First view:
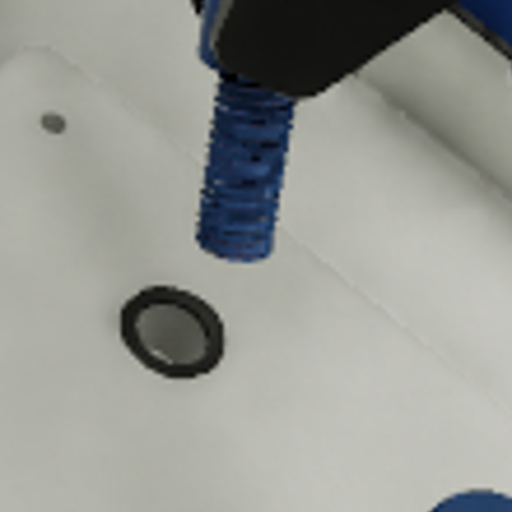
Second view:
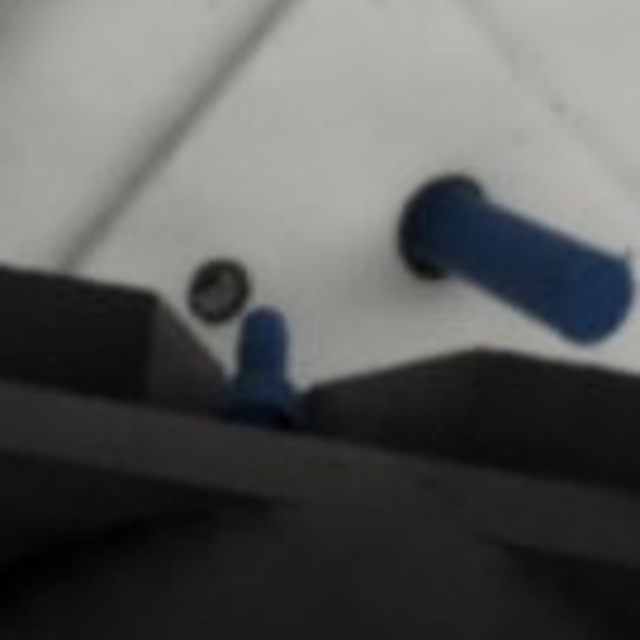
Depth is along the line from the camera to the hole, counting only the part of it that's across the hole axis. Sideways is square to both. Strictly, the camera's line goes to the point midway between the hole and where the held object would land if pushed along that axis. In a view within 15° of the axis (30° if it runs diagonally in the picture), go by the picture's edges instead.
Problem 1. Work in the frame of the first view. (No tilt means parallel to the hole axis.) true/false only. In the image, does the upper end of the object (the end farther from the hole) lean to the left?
true
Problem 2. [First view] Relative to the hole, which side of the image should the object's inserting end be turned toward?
Left
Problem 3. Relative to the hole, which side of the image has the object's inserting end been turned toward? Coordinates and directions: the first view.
Right
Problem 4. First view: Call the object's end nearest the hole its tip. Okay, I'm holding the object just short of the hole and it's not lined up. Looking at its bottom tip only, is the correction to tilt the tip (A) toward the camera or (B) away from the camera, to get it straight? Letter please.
B
